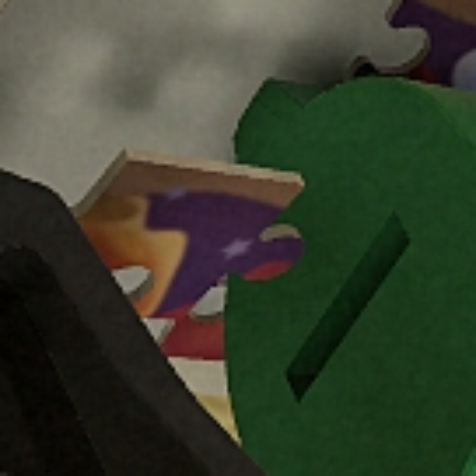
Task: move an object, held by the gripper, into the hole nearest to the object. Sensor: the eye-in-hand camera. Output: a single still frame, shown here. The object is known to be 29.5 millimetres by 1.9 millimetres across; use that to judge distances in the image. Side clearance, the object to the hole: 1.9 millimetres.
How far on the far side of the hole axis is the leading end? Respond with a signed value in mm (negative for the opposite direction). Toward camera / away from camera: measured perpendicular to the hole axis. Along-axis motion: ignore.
3.6

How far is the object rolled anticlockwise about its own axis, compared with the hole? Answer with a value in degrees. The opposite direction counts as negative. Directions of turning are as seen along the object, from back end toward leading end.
-5.1

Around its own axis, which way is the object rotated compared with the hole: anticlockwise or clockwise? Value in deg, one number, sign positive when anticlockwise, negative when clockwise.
-5.1

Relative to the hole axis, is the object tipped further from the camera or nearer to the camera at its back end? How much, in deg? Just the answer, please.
nearer, 11.0°

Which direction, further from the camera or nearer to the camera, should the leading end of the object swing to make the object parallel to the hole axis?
nearer

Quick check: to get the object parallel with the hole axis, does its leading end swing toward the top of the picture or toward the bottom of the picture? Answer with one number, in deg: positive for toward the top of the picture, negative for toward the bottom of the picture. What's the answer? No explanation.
-0.2
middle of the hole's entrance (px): [344, 310]
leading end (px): [294, 255]
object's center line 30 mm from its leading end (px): [125, 238]
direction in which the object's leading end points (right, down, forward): [0.75, 0.14, 0.64]
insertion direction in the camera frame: [0.86, 0.14, 0.48]
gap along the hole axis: 6.6 mm
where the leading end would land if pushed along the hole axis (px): [333, 259]
